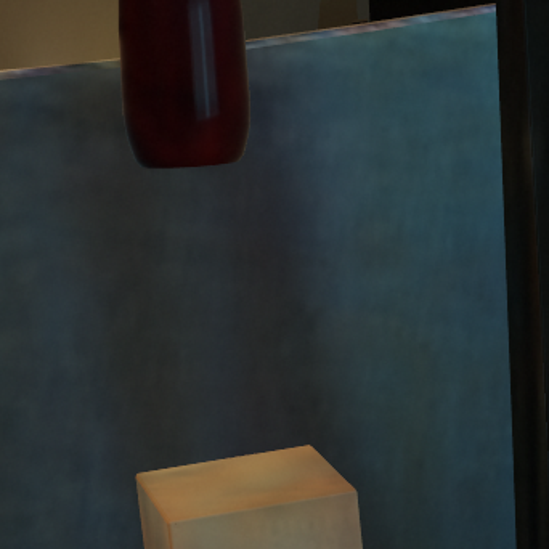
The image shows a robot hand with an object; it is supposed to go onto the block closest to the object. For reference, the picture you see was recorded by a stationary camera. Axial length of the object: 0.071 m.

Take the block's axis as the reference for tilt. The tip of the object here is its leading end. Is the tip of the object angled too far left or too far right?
Too far left
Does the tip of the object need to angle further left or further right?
Further right
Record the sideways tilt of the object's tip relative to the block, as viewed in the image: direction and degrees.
Left, 3°
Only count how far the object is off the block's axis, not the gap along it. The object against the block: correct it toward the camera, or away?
toward the camera
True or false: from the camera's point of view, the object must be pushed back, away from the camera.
False
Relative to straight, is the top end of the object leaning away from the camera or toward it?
It leans 4 degrees away from the camera.
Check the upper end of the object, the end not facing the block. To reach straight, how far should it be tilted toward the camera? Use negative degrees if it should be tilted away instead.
4°
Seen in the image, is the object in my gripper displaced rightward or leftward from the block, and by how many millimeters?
Leftward, 2.6 mm
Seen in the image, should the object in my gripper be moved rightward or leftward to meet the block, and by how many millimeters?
Rightward, 2.6 mm
